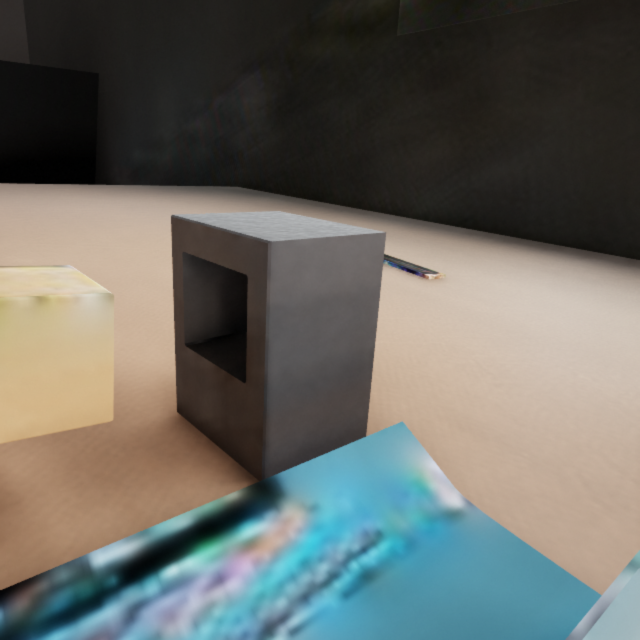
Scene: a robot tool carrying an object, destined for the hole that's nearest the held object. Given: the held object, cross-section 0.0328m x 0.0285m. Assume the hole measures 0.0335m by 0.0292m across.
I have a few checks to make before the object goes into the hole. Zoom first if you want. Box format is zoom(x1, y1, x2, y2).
zoom(0, 240, 320, 560)
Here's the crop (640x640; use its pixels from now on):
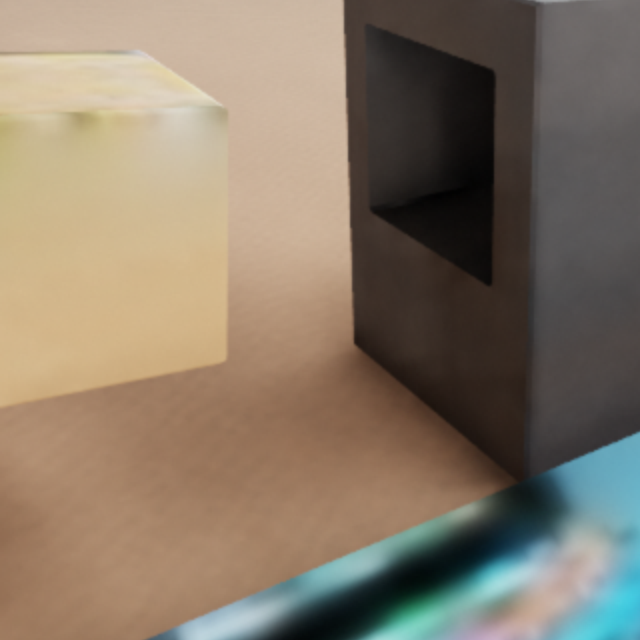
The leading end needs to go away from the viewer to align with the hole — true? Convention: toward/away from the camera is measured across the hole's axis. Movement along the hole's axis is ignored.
Yes
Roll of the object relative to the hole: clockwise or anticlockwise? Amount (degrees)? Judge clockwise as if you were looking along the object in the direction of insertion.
Anticlockwise, 1°
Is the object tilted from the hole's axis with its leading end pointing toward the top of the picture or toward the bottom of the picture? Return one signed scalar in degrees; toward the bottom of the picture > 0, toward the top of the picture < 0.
5
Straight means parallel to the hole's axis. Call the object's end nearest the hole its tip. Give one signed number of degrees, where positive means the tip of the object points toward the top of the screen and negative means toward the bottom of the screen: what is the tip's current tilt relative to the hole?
-5
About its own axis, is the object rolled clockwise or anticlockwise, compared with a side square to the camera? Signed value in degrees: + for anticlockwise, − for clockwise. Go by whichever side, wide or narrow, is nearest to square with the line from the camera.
-18
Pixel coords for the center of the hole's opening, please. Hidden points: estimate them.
x=425, y=148
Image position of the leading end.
x=185, y=195
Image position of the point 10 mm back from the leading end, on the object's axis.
x=90, y=204
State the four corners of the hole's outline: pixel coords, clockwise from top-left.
x=364, y=22, x=495, y=70, x=492, y=288, x=369, y=210
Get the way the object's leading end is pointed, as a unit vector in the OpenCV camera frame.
[0.76, -0.08, 0.64]
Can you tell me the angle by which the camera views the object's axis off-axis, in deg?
74°
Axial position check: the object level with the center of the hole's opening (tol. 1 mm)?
No
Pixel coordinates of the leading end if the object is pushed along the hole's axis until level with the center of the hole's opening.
x=429, y=151
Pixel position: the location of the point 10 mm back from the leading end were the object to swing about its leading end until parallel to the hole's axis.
x=91, y=212
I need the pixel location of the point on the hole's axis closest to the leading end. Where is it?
x=181, y=192
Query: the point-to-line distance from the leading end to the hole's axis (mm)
1.1 mm
